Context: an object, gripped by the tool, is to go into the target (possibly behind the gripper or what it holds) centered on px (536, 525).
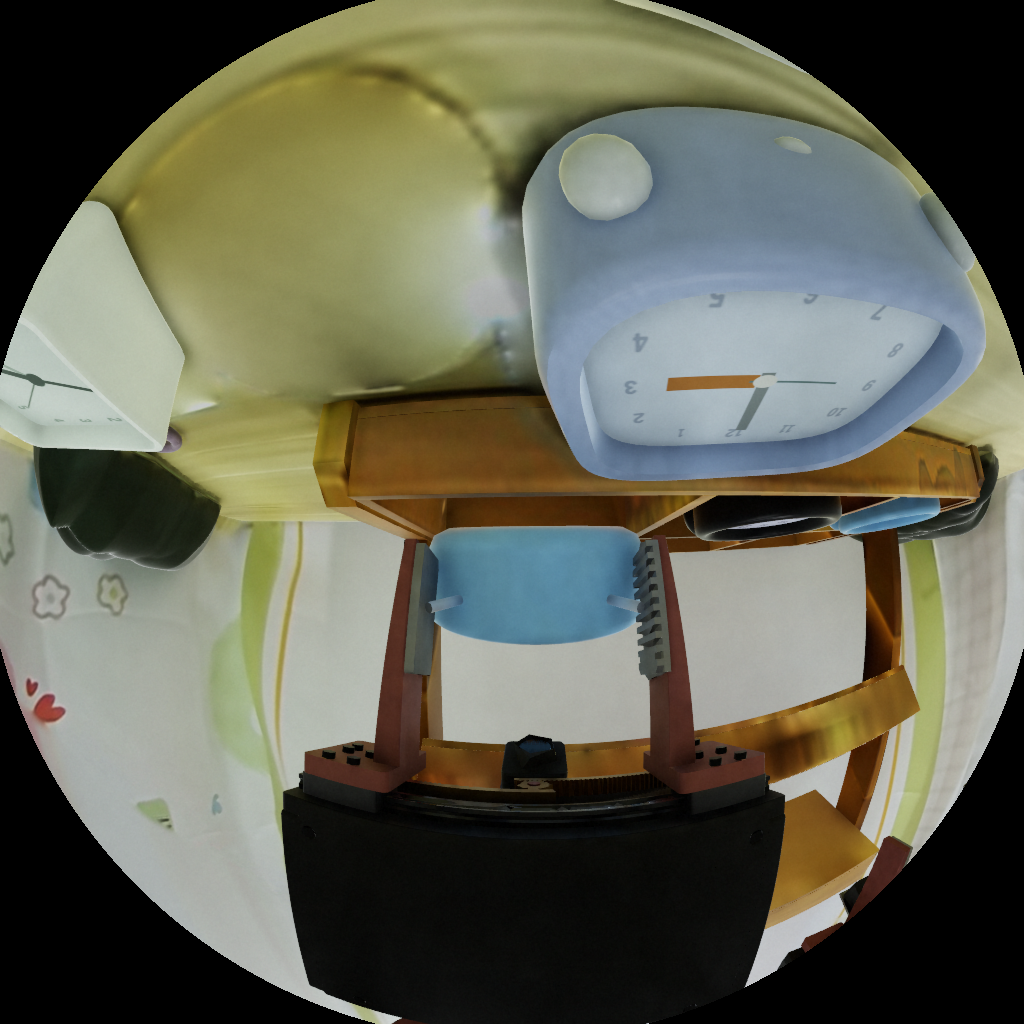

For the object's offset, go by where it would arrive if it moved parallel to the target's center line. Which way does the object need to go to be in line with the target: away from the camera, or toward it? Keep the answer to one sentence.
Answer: It needs to go away from the camera.
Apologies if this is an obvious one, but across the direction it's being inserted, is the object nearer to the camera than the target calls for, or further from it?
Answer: nearer
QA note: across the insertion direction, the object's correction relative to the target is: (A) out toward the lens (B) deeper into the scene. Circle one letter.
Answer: B
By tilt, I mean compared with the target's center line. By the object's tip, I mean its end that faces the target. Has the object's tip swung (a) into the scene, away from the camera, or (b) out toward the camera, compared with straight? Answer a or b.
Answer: b
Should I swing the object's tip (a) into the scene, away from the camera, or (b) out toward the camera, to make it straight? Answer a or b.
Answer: a
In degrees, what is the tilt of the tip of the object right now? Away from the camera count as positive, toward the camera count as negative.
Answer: -8°
